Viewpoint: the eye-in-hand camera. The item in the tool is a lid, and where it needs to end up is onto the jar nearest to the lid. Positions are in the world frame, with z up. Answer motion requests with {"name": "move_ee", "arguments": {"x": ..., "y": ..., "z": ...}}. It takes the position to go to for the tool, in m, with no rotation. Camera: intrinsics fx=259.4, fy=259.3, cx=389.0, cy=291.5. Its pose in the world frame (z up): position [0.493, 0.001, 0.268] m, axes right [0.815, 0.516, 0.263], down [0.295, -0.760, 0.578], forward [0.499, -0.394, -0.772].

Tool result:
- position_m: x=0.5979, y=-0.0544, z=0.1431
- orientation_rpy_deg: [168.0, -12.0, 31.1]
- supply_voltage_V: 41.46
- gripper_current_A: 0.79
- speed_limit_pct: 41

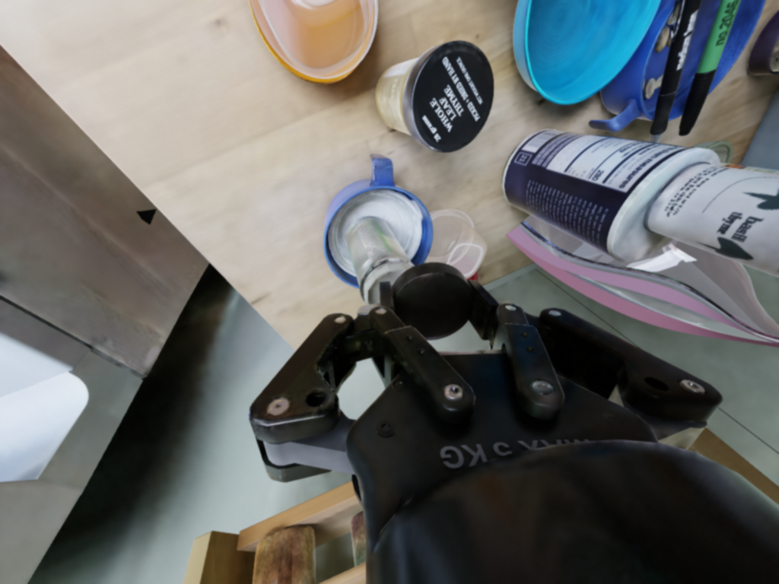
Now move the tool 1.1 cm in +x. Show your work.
Now at x=0.5979, y=-0.0544, z=0.1431
Move by x=0.0110, y=0.0000, z=0.0000
x: 0.5979 + 0.0110 = 0.6089
y: -0.0544 + 0.0000 = -0.0544
z: 0.1431 + 0.0000 = 0.1431
=> {"name": "move_ee", "arguments": {"x": 0.6089, "y": -0.0544, "z": 0.1431}}

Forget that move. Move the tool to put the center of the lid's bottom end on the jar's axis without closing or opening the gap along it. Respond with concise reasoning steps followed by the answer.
Now at x=0.5979, y=-0.0544, z=0.1431
Move by x=-0.0021, y=-0.0214, z=0.0000
x: 0.5979 - 0.0021 = 0.5958
y: -0.0544 - 0.0214 = -0.0758
z: 0.1431 + 0.0000 = 0.1431
=> {"name": "move_ee", "arguments": {"x": 0.5958, "y": -0.0758, "z": 0.1431}}
